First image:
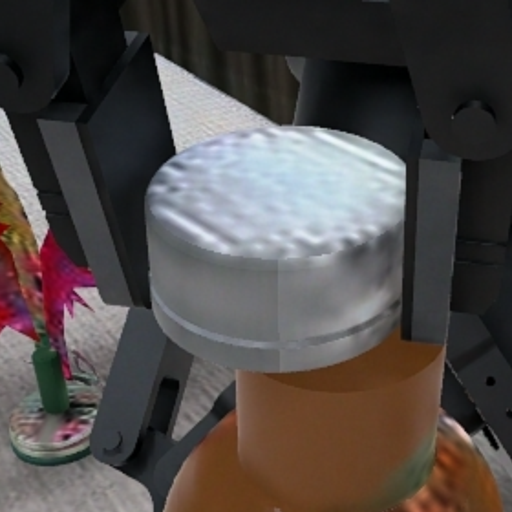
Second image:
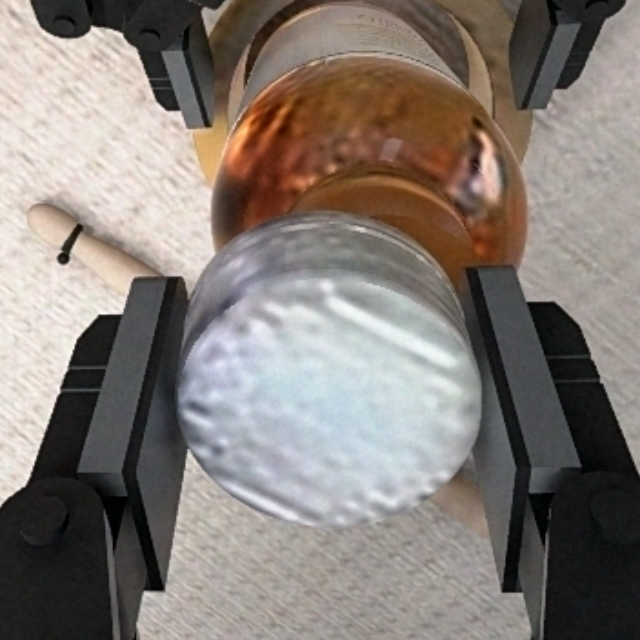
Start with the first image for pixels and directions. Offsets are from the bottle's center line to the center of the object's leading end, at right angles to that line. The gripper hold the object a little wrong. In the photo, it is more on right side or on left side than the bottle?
Left side
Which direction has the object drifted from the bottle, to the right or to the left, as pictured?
It has drifted to the left.
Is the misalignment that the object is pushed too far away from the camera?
Yes
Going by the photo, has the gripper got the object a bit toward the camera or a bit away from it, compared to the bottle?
A bit away from the camera, 3 mm.
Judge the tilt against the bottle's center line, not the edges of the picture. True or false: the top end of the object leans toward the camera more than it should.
True
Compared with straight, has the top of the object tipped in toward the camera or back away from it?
It has tipped 4 degrees in toward the camera.
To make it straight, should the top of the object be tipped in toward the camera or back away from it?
It should be tipped 4 degrees back away from the camera.
